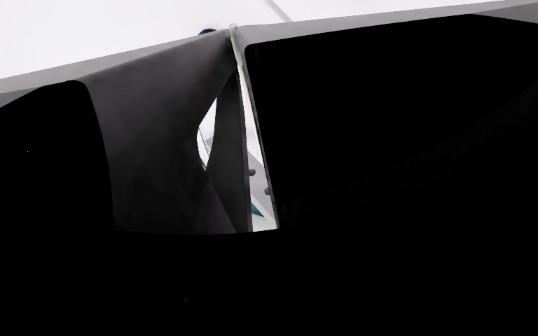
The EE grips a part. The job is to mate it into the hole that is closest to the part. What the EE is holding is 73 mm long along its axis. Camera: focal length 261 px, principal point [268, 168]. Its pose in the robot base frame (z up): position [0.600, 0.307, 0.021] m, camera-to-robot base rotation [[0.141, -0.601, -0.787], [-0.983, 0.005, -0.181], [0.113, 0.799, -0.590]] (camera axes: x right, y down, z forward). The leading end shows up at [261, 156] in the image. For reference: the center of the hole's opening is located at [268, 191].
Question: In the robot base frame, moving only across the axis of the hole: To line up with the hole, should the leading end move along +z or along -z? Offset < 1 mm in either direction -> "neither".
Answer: -z
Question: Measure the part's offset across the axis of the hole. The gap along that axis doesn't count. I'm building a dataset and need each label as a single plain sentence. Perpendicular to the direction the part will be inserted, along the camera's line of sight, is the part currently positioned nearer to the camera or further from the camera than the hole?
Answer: It is positioned nearer to the camera.
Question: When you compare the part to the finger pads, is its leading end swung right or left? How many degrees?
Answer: 0 degrees
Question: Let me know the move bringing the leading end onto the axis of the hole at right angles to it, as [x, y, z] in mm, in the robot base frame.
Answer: [0.0, 0.1, -2.7]
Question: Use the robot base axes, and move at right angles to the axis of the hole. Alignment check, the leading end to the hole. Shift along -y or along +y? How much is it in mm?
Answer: +y, 0.1 mm
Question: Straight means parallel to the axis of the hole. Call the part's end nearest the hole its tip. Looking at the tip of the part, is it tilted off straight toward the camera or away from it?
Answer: Away
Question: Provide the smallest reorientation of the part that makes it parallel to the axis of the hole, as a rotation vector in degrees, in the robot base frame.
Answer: [-2, 7, 0]
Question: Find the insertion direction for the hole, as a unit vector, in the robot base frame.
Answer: [-0.97, -0.25, 0.00]
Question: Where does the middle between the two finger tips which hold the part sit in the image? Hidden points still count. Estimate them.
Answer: [238, 49]
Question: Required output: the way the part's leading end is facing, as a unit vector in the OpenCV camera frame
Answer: [0.09, 0.48, 0.87]
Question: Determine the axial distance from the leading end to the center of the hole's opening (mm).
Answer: 40.2 mm
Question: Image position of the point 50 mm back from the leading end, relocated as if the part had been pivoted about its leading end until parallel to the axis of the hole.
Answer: [244, 75]
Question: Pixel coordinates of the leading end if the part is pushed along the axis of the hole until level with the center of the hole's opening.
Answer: [269, 194]
